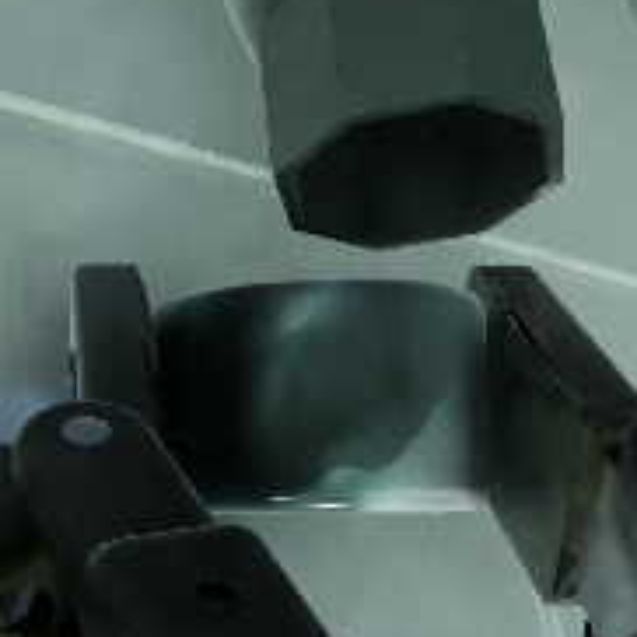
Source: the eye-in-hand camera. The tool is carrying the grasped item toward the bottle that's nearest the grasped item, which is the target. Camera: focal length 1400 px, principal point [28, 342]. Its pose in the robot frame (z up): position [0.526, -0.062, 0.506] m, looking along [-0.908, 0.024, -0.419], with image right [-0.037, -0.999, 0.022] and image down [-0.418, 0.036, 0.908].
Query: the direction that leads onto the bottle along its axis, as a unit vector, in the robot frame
[0.00, 0.00, -1.00]
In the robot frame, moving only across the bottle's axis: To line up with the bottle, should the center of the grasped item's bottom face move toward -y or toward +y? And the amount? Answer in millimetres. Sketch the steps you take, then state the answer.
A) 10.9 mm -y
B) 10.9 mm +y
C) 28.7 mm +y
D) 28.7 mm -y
Move to the right ≈ 12.9 mm, along [0.24, -0.97, 0.00]
Move away from the viewer ≈ -6.6 mm, along [-0.97, -0.24, 0.00]
y: 12.9 × -0.97 + -6.6 × -0.24 = -10.9 mm
Final answer: A
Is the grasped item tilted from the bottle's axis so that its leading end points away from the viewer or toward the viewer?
Toward
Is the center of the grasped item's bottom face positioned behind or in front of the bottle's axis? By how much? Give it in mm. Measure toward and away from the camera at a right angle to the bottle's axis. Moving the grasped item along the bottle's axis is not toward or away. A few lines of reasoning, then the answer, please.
Leading end at [314, 299], bottle at [421, 180]
Gap along the axis ≈ 9.1 mm
Pushed straight on, it lands at [305, 227]
Its miss has a component of 29.3 px away from the viewer
Scale that way ≈ 4.44 px/mm
Offset = 29.3 / 4.44 = 6.6 mm
Final answer: Behind, 6.6 mm
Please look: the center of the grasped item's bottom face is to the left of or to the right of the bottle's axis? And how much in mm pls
Left, 12.9 mm
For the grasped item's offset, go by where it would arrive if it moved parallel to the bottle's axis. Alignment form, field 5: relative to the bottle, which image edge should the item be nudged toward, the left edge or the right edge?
Right edge
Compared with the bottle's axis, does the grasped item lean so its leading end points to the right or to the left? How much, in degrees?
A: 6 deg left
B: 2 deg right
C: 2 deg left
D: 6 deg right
D
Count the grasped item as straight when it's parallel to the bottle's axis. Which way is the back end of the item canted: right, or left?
It's canted left.
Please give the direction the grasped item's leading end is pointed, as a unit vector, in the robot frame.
[0.32, -0.03, -0.95]
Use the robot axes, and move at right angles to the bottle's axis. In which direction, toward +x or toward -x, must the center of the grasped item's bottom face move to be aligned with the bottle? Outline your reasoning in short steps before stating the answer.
Move to the right ≈ 12.9 mm, along [0.24, -0.97, 0.00]
Move away from the viewer ≈ -6.6 mm, along [-0.97, -0.24, 0.00]
x: 12.9 × 0.24 + -6.6 × -0.97 = 9.5 mm
Final answer: +x
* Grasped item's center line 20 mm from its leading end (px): [319, 481]
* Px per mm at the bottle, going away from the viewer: 4.7
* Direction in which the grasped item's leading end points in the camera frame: [-0.01, -0.99, 0.10]
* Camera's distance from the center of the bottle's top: 15.6 cm
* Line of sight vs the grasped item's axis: 83 deg
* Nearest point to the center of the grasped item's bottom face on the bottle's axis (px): [433, 255]
